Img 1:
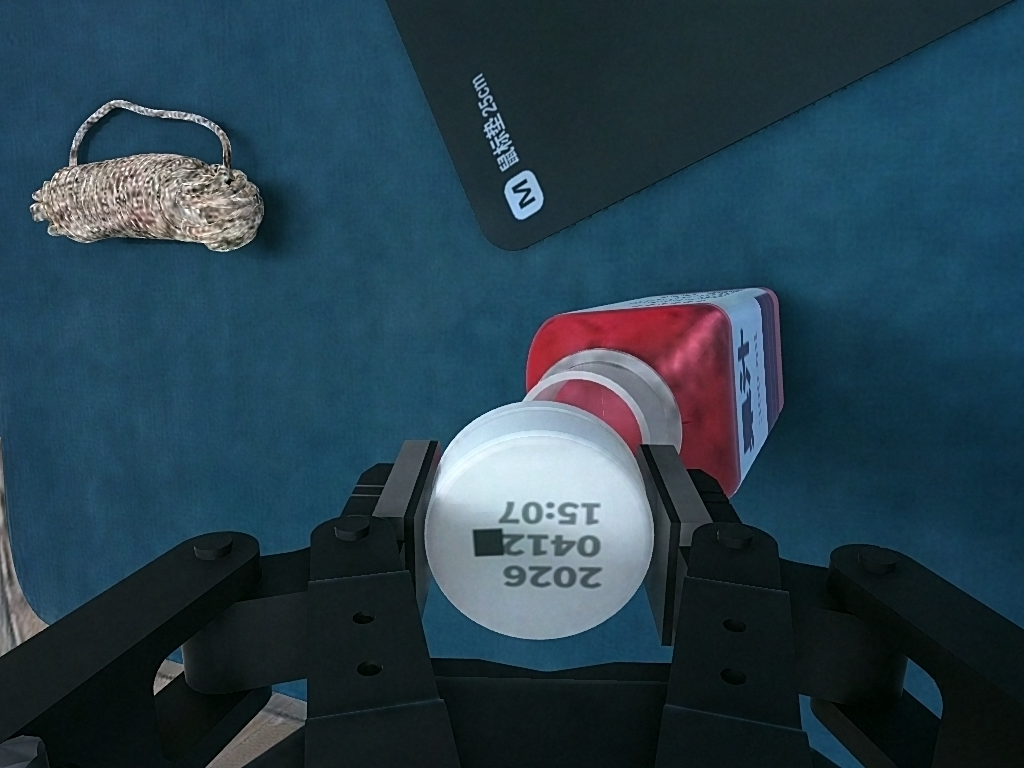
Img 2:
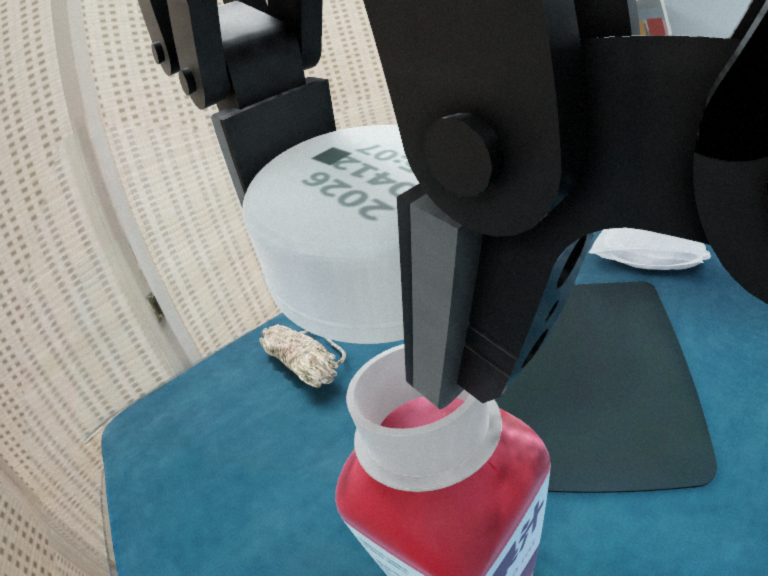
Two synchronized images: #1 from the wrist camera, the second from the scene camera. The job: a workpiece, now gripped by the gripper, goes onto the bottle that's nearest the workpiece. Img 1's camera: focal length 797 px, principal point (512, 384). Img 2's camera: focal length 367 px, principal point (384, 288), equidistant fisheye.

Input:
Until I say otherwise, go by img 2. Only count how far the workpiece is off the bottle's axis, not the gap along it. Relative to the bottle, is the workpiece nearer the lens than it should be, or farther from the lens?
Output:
Nearer

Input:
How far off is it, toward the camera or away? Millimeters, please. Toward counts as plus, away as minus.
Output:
+5.1 mm

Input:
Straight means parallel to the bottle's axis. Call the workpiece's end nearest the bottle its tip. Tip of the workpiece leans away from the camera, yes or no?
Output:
Yes

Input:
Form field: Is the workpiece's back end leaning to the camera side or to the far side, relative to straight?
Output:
The back end leans 22.9° to the camera side.

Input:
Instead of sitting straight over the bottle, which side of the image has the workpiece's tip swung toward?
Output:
Left
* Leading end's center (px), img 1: (537, 500)
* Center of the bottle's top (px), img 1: (579, 442)
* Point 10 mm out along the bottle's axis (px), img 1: (564, 452)
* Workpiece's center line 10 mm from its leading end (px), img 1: (538, 524)
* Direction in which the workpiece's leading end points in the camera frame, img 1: [0.02, -0.28, 0.96]
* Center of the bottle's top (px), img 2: (413, 381)
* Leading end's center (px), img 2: (375, 252)
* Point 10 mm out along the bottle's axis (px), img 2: (403, 348)
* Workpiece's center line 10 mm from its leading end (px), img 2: (369, 207)
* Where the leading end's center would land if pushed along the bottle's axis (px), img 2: (416, 394)
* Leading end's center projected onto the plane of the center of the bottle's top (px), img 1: (595, 457)

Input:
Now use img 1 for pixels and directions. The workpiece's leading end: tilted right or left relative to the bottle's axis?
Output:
Left
